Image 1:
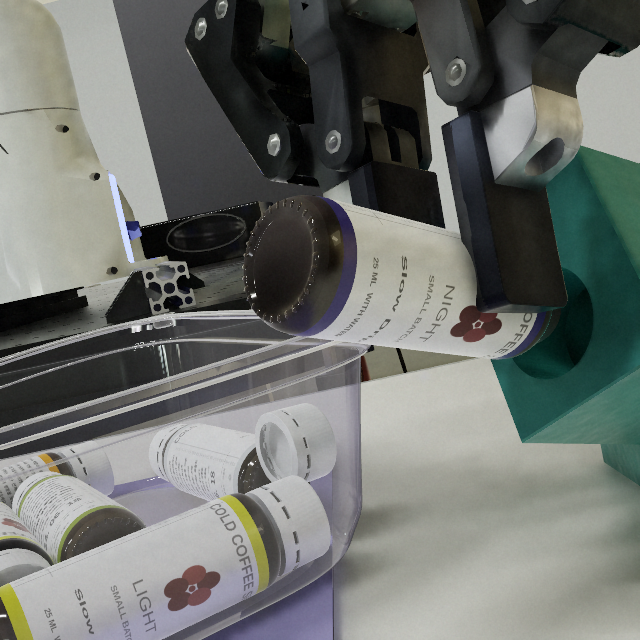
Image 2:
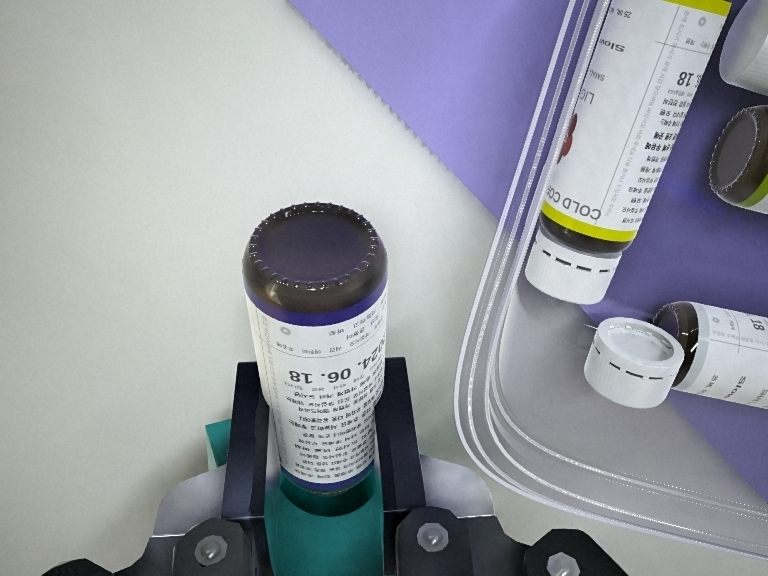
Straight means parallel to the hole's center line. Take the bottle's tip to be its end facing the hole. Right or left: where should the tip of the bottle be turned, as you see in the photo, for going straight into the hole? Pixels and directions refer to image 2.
left
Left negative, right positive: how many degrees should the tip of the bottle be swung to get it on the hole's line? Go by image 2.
-7°
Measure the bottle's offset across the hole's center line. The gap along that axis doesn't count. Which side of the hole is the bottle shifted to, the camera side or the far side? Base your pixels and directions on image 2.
The camera side, 3 mm.
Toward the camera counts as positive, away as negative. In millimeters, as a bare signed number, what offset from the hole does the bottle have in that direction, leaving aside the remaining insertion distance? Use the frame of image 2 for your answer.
3
